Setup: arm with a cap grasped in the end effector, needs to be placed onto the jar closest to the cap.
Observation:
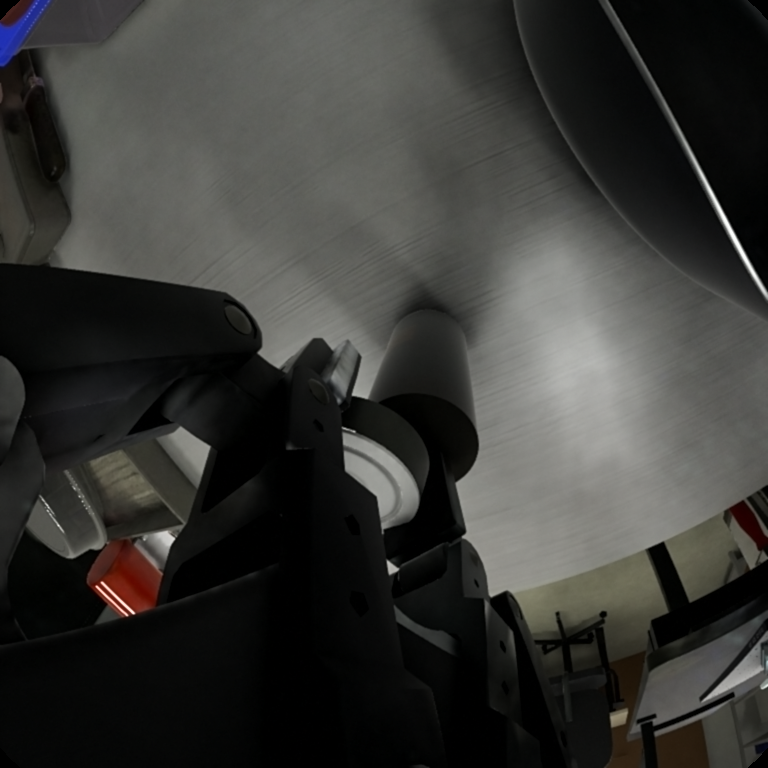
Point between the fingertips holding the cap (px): (376, 416)
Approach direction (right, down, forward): [0.15, -0.46, 0.87]
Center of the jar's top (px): (415, 448)
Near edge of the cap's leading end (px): (365, 398)
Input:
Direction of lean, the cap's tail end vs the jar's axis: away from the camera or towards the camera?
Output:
Away
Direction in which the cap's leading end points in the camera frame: [0.27, -0.55, 0.79]
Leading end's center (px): (357, 453)
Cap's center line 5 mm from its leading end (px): (351, 466)
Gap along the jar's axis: 15.0 mm
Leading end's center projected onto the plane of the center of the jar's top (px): (367, 424)
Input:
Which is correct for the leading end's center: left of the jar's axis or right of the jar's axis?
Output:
Left
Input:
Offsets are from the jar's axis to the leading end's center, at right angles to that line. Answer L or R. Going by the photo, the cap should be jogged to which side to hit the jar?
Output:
R
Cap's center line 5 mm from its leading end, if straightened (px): (354, 465)
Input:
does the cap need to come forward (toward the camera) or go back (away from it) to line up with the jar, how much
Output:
back, 4.9 mm
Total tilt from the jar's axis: 10°
